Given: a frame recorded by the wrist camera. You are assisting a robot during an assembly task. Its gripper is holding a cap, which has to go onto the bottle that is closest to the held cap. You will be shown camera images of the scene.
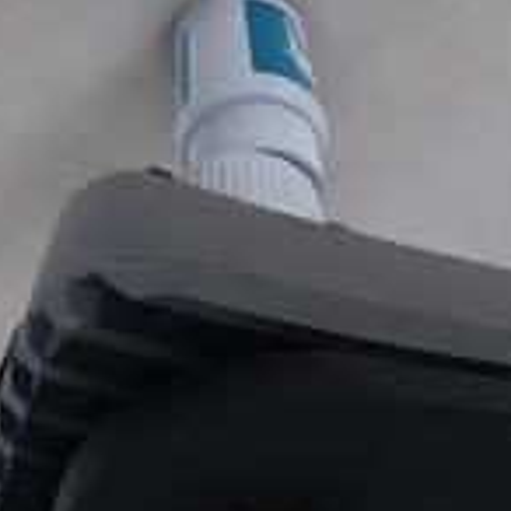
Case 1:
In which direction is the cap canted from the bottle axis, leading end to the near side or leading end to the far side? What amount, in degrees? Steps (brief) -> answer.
If it were straight, the cap would be seen about 44° from end-on
It's seen about 41° from end-on
Its tail end leans 44 - 41 = 3° to the near side, so its leading end points to the far side
=> 3° to the far side

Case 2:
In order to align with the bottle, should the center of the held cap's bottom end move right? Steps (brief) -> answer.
Leading end at x=240, y=212, bottle at x=258, y=199
Gap along the axis ≈ 1.4 mm
Pushed straight on, it lands at x=240, y=208
Its miss has a component of 18.8 px left
Scale that way ≈ 4.41 px/mm
Offset = 18.8 / 4.41 = 4.3 mm
=> Yes

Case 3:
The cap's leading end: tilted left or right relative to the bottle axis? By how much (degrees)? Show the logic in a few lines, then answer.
Leading end at x=240, y=212
10 mm back along its center line: x=242, y=241
If it were straight, that would be at x=243, y=243
The difference has a component of 0.3 px left
At about 4.61 px/mm, that's 0.3 / 4.61 = 0.1 mm
Its tail end leans asin(0.1 / 10) = 1° that way, so its leading end points right
=> 1° right
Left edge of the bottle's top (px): x=189, y=206
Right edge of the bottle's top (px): x=326, y=192
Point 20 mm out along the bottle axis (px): x=265, y=263
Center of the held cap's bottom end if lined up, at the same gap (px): x=258, y=203
